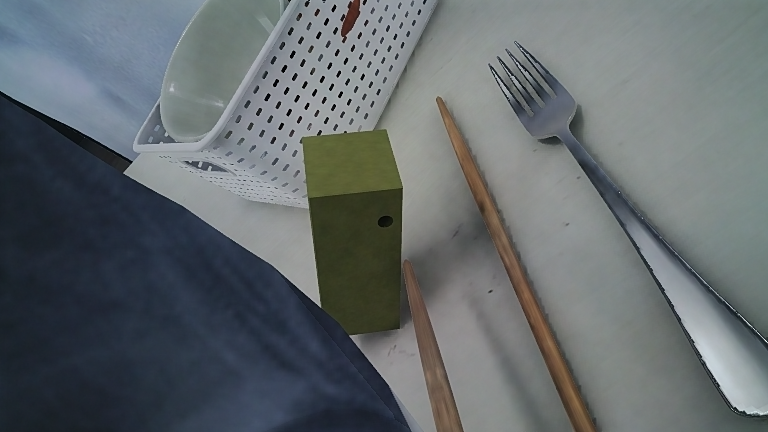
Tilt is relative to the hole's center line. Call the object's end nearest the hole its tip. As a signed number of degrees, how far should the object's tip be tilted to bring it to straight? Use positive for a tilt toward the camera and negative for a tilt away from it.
+12.3°

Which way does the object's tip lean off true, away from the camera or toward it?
Away

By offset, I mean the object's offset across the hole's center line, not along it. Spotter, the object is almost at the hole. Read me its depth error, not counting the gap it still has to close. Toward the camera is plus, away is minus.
-19 mm

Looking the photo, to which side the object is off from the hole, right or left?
Right
